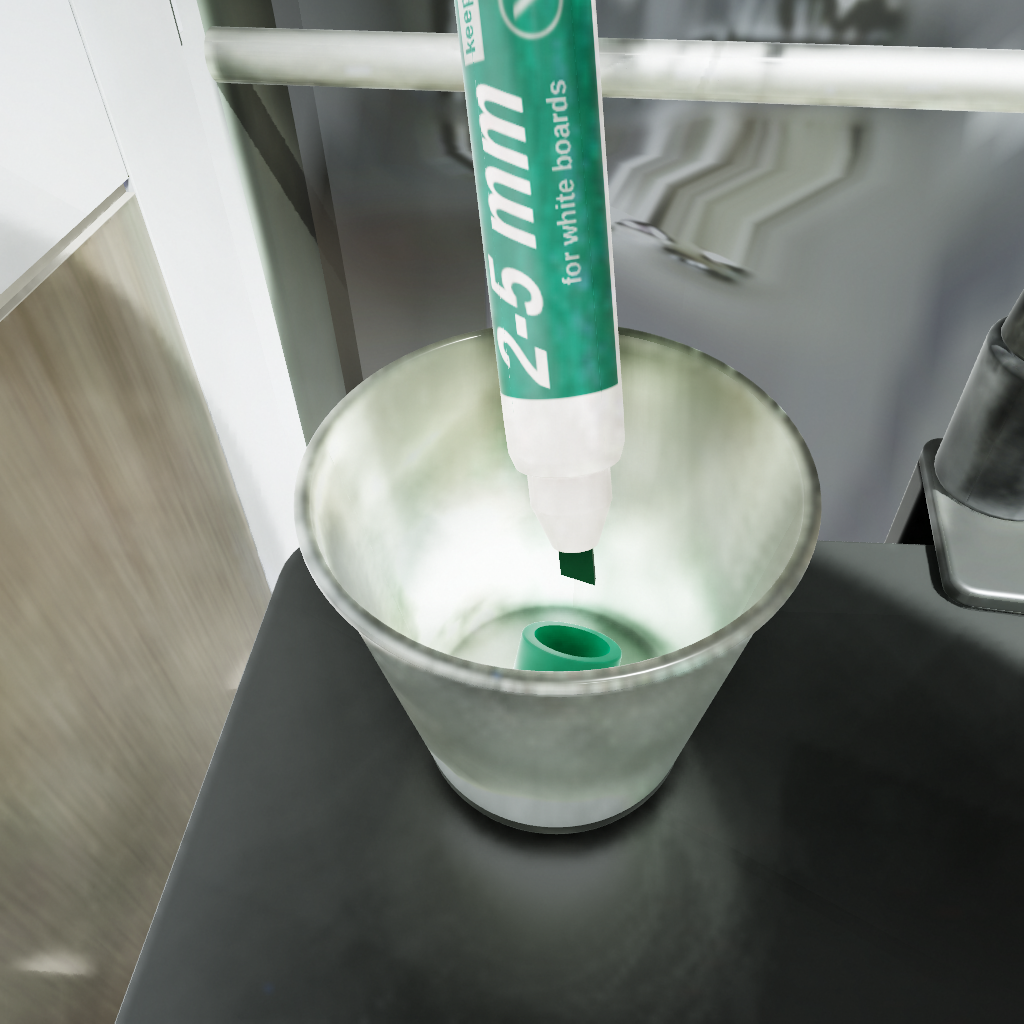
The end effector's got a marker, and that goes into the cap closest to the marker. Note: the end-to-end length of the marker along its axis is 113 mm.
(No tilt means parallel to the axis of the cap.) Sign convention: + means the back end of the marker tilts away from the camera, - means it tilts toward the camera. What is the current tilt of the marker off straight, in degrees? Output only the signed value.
-11
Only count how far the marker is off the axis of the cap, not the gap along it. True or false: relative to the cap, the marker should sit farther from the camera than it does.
True
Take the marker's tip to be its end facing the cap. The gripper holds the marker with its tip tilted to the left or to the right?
The tip is tilted to the right.
